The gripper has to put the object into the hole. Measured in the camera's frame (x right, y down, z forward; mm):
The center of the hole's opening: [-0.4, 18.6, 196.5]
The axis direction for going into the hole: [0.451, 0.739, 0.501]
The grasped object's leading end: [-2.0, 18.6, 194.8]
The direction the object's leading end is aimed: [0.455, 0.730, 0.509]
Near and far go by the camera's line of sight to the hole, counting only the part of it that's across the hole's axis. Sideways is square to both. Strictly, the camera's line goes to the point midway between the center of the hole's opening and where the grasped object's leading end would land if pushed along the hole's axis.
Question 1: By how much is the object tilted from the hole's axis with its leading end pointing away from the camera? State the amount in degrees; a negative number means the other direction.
+1
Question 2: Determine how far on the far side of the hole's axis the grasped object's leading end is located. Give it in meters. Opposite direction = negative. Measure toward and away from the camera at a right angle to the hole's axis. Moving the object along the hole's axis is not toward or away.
-0.0010
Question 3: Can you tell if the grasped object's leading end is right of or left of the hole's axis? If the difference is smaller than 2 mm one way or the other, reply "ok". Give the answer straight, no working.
ok
